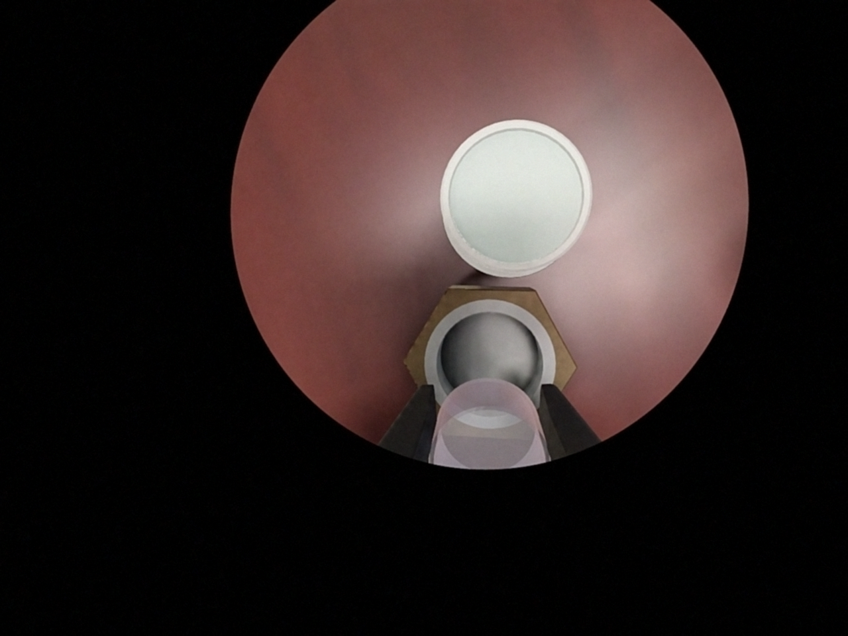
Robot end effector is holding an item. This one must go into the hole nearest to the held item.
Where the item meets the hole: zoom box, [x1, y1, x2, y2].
[310, 210, 660, 560]
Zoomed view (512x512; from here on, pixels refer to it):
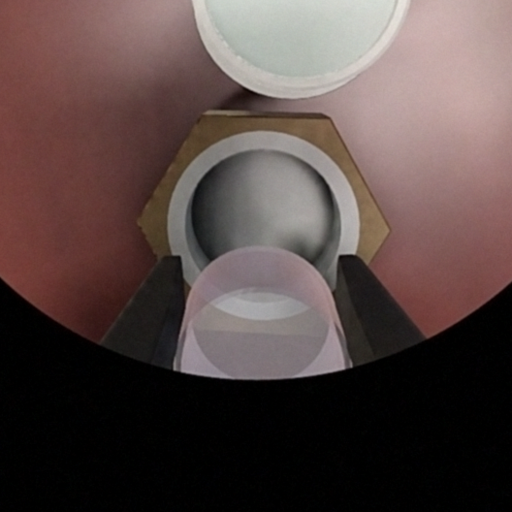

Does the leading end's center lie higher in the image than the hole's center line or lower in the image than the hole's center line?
Lower

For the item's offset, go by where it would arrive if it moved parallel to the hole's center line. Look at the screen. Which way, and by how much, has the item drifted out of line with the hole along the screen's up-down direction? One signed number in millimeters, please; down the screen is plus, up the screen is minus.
+14.0 mm

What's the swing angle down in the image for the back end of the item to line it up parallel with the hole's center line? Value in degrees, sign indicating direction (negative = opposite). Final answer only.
-3

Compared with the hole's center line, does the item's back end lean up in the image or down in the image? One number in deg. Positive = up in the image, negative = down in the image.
-3
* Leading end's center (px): [260, 318]
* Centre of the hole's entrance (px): [262, 226]
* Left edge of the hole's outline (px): [184, 225]
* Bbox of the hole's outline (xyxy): [184, 148, 341, 303]
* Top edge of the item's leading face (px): [260, 245]
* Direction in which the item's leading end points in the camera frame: [0.09, -0.14, 0.99]
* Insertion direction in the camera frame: [0.10, -0.08, 0.99]
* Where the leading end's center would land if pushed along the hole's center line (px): [260, 304]
